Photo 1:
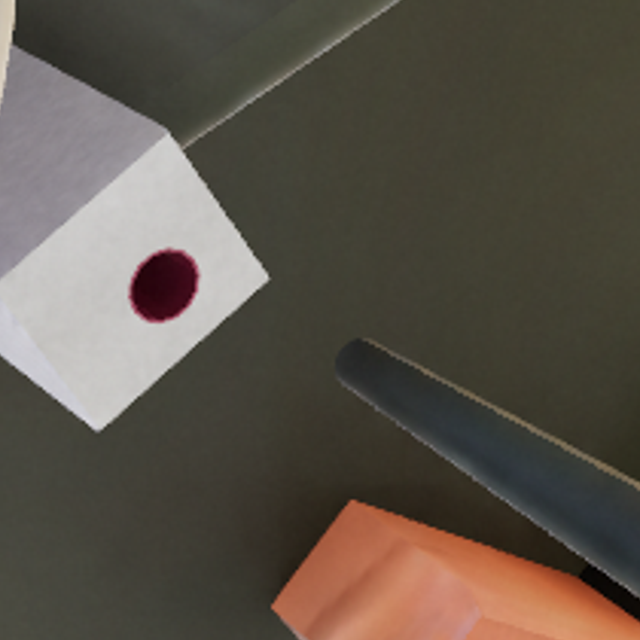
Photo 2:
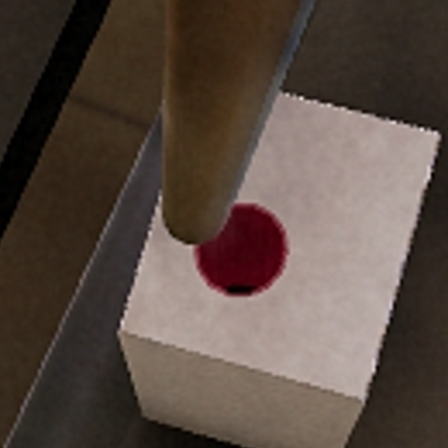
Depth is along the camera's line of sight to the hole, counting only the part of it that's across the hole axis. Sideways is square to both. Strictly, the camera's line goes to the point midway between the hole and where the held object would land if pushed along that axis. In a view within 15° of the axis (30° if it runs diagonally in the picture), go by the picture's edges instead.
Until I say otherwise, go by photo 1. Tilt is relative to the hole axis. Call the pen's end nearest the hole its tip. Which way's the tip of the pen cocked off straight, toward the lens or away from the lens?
Away
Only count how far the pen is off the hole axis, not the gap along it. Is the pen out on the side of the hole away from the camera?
Yes
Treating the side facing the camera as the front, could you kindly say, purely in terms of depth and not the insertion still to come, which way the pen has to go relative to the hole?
Toward the front
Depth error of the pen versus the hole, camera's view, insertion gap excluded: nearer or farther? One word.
farther
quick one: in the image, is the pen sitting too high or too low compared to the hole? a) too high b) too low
a
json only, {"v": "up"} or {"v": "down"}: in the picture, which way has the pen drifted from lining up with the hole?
{"v": "up"}
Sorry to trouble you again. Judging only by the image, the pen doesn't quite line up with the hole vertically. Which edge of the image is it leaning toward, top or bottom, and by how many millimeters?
Top, 3.1 mm
